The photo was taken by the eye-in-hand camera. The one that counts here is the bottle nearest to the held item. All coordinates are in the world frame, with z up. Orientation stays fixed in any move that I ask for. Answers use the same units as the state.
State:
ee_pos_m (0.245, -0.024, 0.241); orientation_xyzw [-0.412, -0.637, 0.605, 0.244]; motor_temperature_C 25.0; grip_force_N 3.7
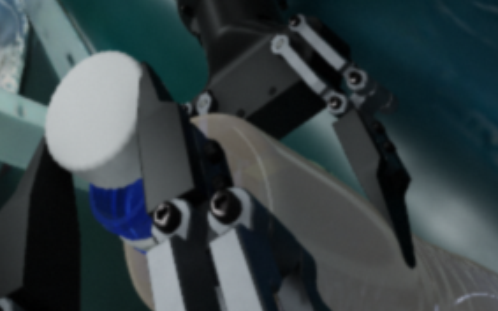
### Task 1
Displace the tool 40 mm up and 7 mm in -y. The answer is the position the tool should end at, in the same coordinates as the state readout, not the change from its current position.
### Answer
(0.245, -0.031, 0.281)
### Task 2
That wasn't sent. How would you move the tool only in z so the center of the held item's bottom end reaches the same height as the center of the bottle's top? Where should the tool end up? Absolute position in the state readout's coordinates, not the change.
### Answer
(0.245, -0.024, 0.233)
